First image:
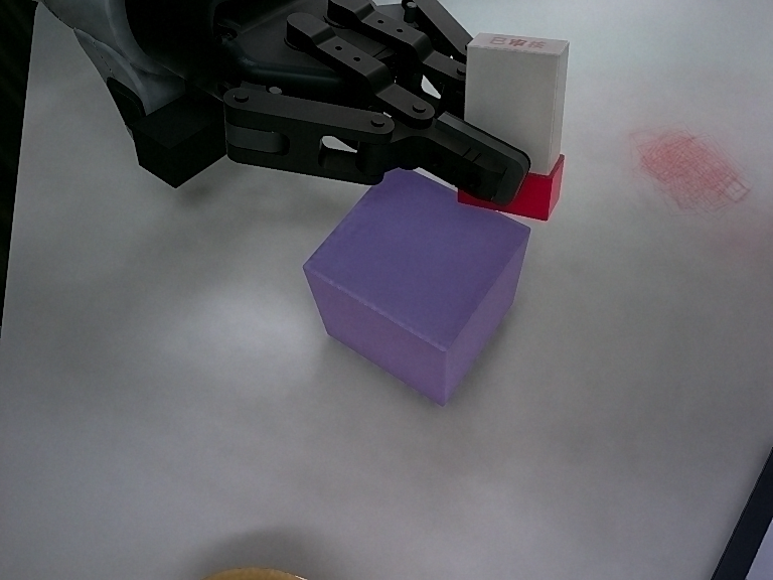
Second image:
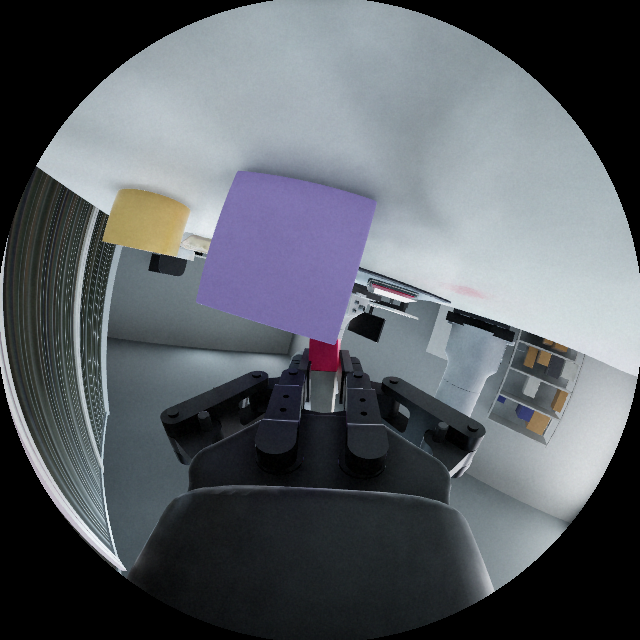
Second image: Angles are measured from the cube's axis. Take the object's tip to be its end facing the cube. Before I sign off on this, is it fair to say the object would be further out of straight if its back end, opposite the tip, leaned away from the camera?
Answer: No
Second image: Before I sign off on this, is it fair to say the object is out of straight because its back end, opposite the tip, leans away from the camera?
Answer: No
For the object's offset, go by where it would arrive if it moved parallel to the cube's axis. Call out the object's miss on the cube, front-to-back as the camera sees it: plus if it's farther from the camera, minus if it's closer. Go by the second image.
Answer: +21 mm
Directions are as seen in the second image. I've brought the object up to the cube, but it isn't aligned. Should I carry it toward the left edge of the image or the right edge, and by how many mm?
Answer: The left edge, 34 mm
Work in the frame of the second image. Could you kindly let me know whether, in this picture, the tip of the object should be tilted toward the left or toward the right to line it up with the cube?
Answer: The tip should be tilted toward the right.
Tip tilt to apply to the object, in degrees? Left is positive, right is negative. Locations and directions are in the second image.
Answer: -14°
